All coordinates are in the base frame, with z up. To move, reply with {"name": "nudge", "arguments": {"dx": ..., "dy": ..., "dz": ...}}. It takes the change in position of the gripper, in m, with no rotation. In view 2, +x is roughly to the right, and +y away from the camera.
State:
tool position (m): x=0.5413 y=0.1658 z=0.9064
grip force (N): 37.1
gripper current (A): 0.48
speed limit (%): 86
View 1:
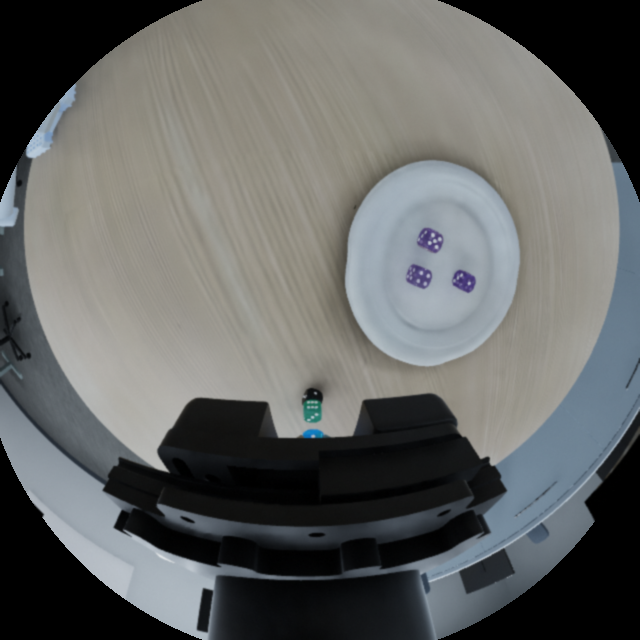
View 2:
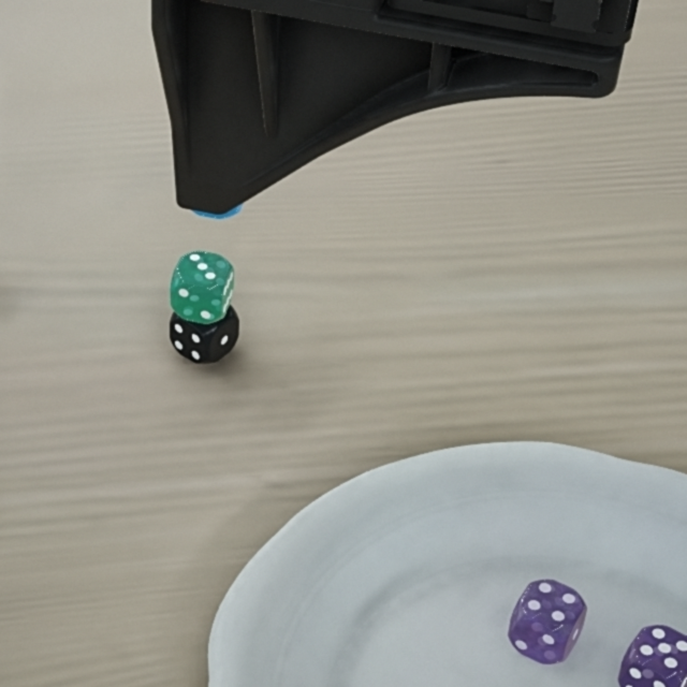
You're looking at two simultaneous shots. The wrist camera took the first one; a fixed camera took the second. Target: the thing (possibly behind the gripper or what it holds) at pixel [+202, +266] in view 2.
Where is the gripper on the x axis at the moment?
0.5413

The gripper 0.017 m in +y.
{"name": "nudge", "arguments": {"dx": 0.0000, "dy": 0.0170, "dz": 0.0000}}

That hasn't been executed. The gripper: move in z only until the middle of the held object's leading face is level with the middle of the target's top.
{"name": "nudge", "arguments": {"dx": 0.0000, "dy": 0.0000, "dz": -0.0213}}
